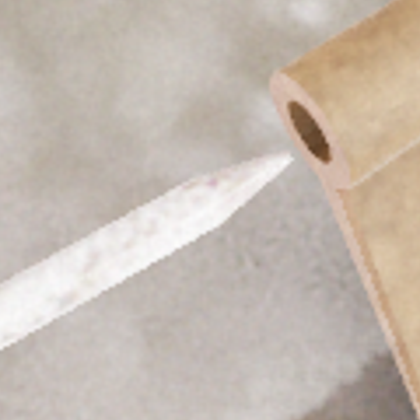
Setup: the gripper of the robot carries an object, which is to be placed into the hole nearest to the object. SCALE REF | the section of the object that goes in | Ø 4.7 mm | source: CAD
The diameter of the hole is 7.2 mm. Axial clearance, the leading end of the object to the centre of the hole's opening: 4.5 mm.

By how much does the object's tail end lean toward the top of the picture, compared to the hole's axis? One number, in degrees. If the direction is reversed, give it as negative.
3.9

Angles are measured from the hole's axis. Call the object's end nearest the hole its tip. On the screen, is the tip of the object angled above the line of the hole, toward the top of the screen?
No

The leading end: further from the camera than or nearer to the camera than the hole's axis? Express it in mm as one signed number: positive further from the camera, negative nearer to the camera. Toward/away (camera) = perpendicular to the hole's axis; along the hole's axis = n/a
-5.2

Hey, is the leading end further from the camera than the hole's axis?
no
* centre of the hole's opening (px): (309, 131)
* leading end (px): (289, 155)
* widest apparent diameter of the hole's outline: 73 px
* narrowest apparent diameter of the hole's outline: 22 px
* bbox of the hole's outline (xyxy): [287, 99, 331, 163]
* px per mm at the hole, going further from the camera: 3.0
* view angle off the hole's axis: 72.9 deg
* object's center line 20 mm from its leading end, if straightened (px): (99, 277)
